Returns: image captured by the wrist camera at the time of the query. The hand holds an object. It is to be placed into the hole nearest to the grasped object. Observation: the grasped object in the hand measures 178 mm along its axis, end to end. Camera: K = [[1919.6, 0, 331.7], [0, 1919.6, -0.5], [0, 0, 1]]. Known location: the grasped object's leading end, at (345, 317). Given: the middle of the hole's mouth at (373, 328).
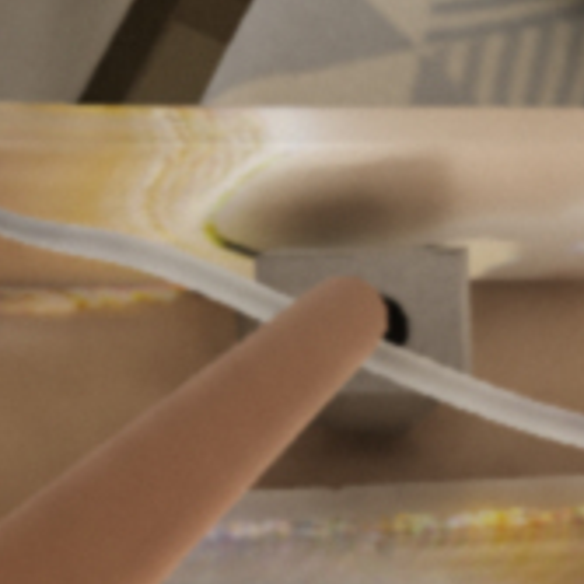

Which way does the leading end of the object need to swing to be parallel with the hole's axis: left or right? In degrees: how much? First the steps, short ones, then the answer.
Leading end at (345, 317)
50 mm back along its center line: (238, 413)
If it were straight, that would be at (274, 368)
The difference has a component of 35.8 px left
At about 11.81 px/mm, that's 35.8 / 11.81 = 3.0 mm
Its rear end leans asin(3.0 / 50) = 3° that way, so its leading end points right
Answer: Left, 3°

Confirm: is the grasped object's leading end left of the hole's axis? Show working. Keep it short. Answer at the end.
Leading end at (345, 317), hole at (373, 328)
Gap along the axis ≈ 84.4 mm
Pushed straight in, it lands at (410, 270)
Its miss has a component of 36.9 px right
Scale that way ≈ 6.52 px/mm
Offset = 36.9 / 6.52 = 5.7 mm
Answer: No

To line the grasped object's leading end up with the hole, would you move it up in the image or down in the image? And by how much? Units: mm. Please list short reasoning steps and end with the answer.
Leading end at (345, 317), hole at (373, 328)
Gap along the axis ≈ 84.4 mm
Pushed straight in, it lands at (410, 270)
Its miss has a component of 57.8 px up in the image
Scale that way ≈ 6.61 px/mm
Offset = 57.8 / 6.61 = 8.7 mm
Answer: Down, 8.7 mm

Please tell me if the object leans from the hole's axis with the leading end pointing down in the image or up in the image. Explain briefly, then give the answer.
Leading end at (345, 317)
50 mm back along its center line: (238, 413)
If it were straight, that would be at (274, 368)
The difference has a component of 46.2 px down in the image
At about 12.12 px/mm, that's 46.2 / 12.12 = 3.8 mm
Its rear end leans asin(3.8 / 50) = 4° that way, so its leading end points up in the image
Answer: Up

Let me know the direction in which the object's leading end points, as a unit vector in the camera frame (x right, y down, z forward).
[0.18, 0.00, 0.98]

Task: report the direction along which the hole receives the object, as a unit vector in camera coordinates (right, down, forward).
[0.13, 0.08, 0.99]

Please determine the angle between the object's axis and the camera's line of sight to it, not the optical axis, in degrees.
14°

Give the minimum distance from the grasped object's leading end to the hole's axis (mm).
10.4 mm
